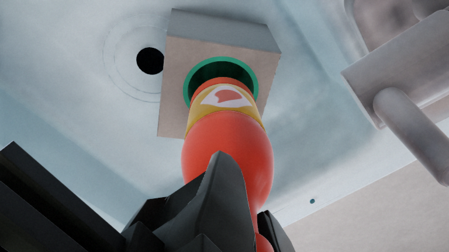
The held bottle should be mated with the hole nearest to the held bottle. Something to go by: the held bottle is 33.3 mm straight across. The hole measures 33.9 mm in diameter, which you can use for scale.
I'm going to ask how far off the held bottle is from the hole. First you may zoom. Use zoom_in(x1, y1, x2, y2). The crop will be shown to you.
zoom_in(150, 20, 340, 210)
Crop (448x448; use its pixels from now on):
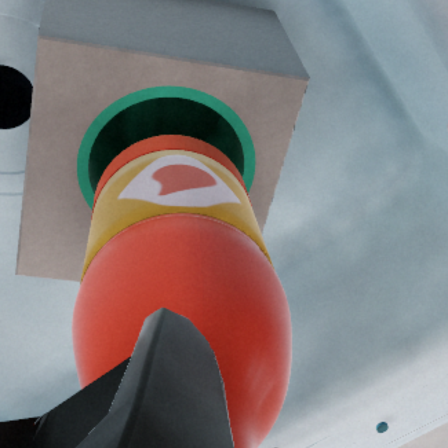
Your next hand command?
Tilt the held bottle's tail end 12° to the far side, pivoting on its leading end. Shift the held bottle 6.5 mm to the near side. Then push it straight in.
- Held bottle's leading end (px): (171, 207)
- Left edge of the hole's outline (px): (89, 179)
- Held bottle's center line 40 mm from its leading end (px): (177, 287)
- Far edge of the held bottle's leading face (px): (179, 275)
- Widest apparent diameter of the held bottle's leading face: 153 px
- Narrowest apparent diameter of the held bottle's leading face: 142 px
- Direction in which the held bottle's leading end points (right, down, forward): [-0.03, -0.39, 0.92]
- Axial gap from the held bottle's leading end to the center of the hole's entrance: 5.2 mm
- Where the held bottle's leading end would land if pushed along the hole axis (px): (169, 195)
